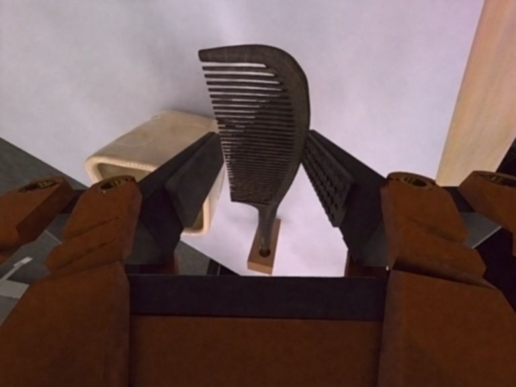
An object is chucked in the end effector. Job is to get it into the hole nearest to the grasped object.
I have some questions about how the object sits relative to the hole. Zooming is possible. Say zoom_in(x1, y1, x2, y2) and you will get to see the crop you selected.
zoom_in(230, 190, 330, 290)
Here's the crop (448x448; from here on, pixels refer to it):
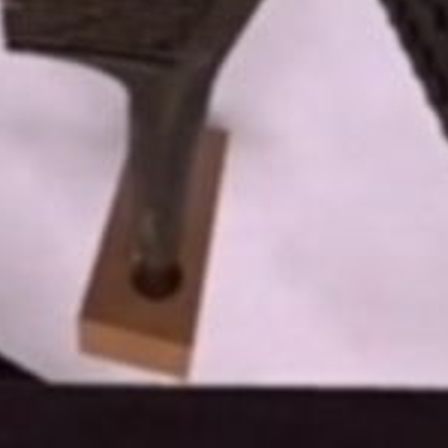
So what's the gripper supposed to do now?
Swing the object's tail end 7.3° farther from the camera, pivoting on its leading end. Shift the object 2 mm right and 3 mm farther from the camera. Then push it straight in.
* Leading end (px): [153, 246]
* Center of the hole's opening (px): [156, 274]
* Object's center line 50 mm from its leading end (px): [161, 178]
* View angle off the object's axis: 21.1°
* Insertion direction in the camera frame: [-0.01, 0.73, 0.68]
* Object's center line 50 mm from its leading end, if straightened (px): [159, 158]
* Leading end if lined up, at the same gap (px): [159, 238]
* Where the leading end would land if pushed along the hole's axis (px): [150, 281]
